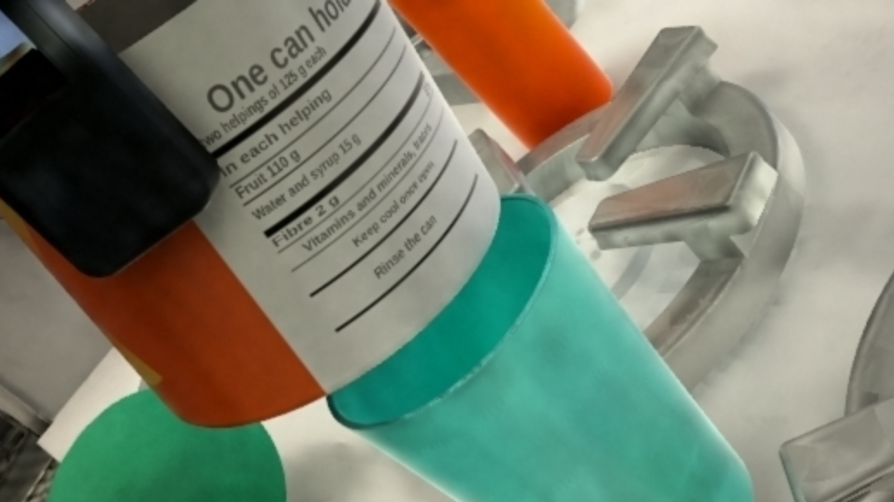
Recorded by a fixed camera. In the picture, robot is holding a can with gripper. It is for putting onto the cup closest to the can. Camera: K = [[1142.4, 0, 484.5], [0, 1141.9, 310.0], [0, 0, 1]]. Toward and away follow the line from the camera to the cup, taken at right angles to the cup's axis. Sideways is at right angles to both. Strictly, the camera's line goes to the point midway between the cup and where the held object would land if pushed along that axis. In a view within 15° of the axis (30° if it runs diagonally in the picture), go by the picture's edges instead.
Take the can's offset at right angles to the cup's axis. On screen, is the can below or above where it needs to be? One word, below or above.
below
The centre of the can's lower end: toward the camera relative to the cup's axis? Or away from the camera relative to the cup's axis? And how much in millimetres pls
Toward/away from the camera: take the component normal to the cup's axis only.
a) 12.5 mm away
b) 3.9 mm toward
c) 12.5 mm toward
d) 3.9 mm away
a
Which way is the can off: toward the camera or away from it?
Away from the camera, 12.5 mm.
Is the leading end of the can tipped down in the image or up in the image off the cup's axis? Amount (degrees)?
down, 11°
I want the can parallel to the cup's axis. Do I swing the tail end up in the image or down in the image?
down
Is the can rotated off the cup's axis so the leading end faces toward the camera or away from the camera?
away
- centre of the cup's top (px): [434, 304]
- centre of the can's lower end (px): [332, 290]
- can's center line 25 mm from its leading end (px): [246, 171]
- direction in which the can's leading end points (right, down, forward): [0.47, 0.74, 0.48]
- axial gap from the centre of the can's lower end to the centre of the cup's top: 9.6 mm
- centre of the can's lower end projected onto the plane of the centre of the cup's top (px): [370, 325]
